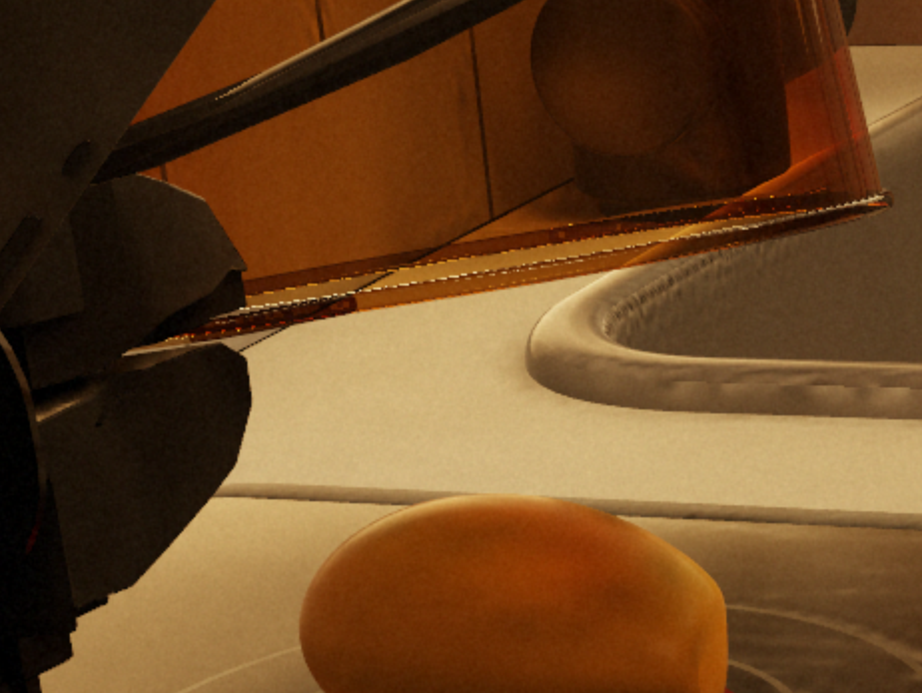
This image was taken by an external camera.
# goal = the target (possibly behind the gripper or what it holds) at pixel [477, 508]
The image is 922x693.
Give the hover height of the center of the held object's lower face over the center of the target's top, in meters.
0.0250 m

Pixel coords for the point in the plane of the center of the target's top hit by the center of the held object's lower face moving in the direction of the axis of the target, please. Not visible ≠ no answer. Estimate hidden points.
[492, 517]

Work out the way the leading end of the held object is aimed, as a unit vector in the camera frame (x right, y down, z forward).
[0.16, 0.98, 0.12]

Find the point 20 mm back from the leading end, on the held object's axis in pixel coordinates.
[432, 72]

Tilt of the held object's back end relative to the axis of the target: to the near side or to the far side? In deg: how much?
Far side, 11°

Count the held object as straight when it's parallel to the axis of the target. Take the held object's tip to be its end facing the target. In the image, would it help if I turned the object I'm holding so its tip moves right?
No

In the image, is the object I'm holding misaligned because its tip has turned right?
Yes

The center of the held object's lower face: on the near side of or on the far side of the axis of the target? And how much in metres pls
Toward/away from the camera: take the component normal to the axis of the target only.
Near side, 0.0036 m

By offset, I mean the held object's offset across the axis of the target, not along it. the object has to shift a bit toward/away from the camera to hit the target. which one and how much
away, 3.6 mm

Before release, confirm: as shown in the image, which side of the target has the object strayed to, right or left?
Right

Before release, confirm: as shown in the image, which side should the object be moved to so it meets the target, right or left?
Left

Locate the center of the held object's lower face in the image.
[465, 275]
